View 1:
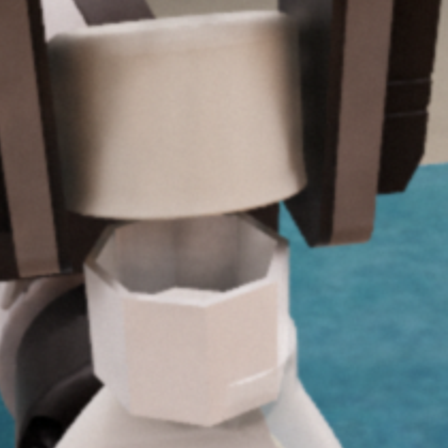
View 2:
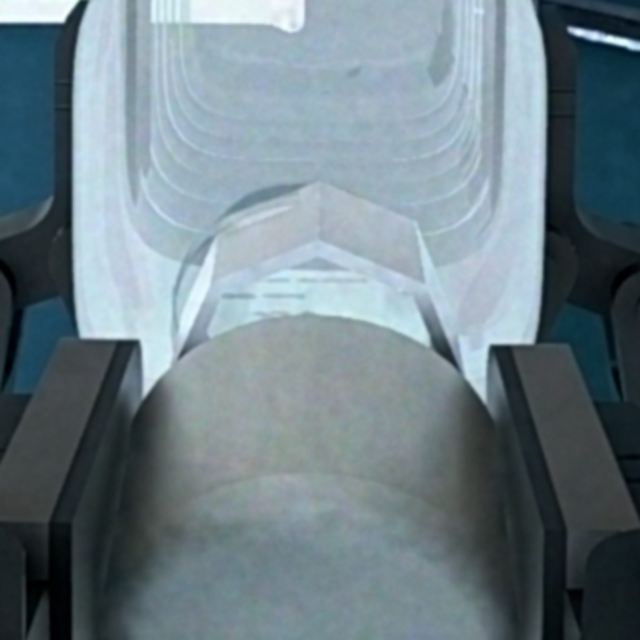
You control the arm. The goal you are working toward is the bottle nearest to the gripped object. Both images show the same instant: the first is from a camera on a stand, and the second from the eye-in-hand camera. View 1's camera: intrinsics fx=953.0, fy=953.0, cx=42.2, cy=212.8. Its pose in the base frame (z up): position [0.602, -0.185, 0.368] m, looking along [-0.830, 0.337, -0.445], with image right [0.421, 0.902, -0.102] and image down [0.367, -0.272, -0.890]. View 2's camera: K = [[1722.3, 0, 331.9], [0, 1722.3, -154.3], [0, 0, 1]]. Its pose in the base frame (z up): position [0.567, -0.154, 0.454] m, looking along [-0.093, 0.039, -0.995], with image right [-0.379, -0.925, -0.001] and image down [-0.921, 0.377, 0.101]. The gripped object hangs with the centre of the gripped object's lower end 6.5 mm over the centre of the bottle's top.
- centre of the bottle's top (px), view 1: x=186, y=250
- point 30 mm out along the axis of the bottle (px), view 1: x=177, y=23
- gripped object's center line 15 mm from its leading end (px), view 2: x=309, y=608
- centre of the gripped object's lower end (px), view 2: x=313, y=476
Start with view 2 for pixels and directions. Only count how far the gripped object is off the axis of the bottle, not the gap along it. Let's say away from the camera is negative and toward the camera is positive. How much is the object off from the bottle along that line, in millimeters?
-5.0 mm
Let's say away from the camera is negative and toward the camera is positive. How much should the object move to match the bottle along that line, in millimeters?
+5.0 mm
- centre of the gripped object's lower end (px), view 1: x=179, y=188
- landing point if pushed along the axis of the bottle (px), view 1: x=180, y=232
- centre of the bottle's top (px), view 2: x=316, y=387
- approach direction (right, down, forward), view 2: [0.00, -0.10, 0.99]
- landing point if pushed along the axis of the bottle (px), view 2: x=314, y=441
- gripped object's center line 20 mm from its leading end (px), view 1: x=168, y=33
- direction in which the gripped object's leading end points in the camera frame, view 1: [0.10, 0.97, 0.23]
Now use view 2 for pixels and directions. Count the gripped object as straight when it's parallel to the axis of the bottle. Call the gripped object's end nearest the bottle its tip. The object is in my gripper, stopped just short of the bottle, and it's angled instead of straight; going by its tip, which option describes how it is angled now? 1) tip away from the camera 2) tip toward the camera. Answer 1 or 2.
2
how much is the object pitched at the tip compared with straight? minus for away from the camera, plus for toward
+13°
